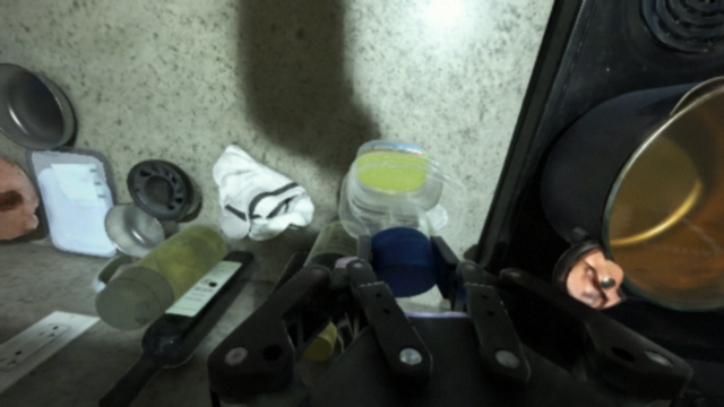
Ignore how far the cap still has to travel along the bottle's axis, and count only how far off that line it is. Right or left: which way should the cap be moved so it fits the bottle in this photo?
right
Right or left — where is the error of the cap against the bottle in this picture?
Left
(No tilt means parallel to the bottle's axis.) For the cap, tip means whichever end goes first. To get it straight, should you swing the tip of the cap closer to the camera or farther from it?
farther
